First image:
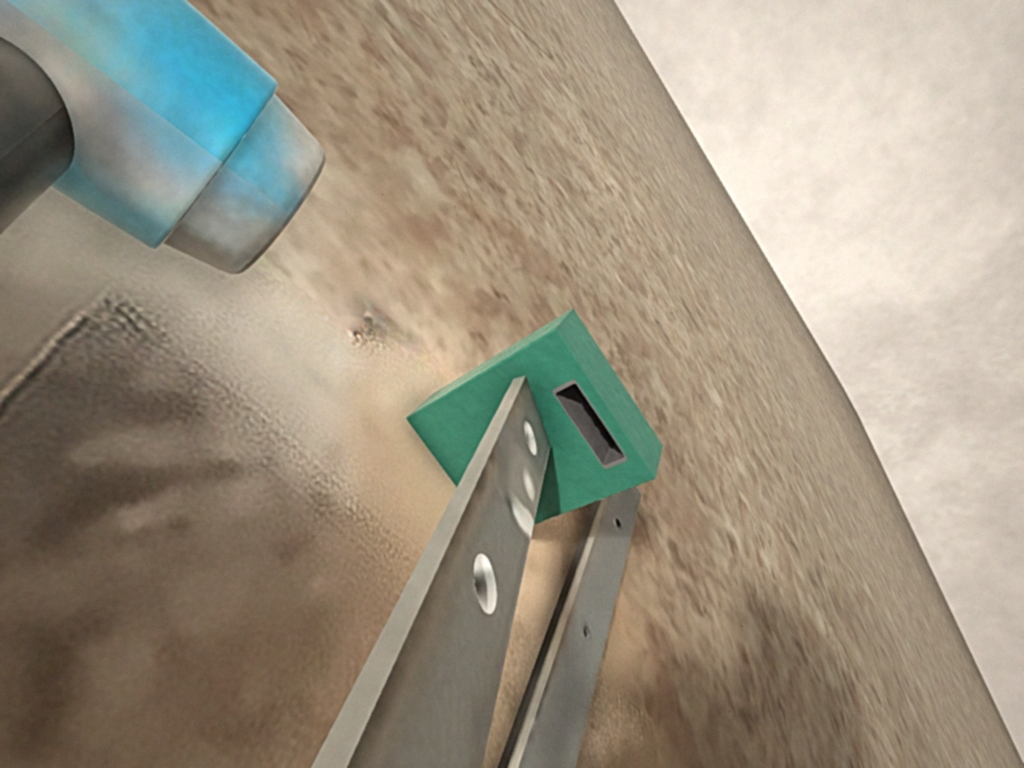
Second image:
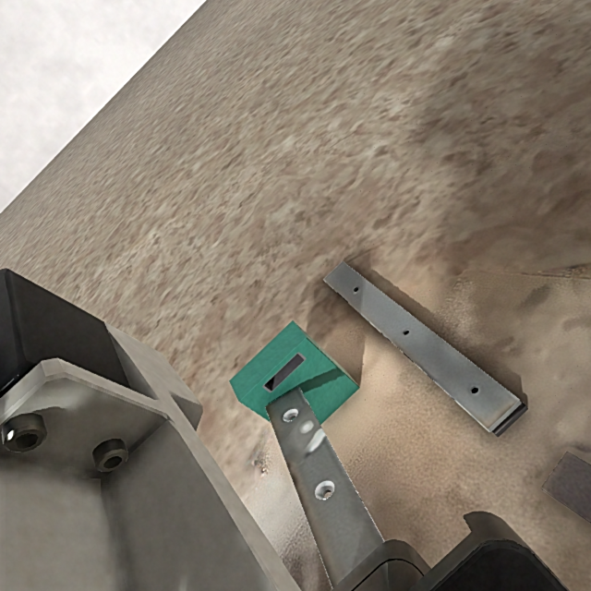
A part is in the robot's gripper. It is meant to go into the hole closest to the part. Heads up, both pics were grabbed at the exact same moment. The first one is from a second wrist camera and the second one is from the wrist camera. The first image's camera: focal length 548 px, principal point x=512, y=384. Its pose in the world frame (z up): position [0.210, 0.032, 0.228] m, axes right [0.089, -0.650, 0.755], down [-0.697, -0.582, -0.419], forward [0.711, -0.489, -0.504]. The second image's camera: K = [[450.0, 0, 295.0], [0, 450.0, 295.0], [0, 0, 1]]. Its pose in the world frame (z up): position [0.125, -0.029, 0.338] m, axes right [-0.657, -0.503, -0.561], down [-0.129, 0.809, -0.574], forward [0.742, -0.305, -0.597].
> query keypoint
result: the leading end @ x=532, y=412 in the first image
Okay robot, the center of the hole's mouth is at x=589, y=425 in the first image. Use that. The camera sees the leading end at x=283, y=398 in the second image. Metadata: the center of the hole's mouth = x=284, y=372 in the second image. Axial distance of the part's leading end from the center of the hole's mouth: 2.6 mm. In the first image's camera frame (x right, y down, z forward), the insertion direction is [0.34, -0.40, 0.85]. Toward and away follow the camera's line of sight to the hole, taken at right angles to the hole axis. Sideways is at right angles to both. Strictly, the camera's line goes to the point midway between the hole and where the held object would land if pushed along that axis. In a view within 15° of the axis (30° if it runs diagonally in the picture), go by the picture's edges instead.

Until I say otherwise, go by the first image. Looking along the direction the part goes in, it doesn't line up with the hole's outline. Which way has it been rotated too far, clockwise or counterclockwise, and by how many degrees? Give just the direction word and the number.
clockwise 15
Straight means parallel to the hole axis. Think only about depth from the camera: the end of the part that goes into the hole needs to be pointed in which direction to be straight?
Toward the camera
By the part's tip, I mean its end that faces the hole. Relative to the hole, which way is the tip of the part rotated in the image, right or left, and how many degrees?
Left, 7 degrees
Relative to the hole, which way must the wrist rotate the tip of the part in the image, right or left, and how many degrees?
Right, 7 degrees
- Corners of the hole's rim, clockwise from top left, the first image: x=554, y=393, x=575, y=382, x=625, y=456, x=603, y=465
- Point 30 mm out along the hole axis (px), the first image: x=563, y=481
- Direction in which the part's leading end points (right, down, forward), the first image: [0.15, -0.29, 0.94]
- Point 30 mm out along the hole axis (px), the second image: x=305, y=405
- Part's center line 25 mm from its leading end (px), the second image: x=293, y=421
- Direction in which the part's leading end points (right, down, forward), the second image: [-0.26, -0.29, 0.92]
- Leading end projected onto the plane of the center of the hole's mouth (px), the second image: x=281, y=396
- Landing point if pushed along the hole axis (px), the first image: x=535, y=408
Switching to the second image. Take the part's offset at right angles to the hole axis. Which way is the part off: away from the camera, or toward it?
away
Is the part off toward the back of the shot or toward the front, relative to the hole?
Toward the back
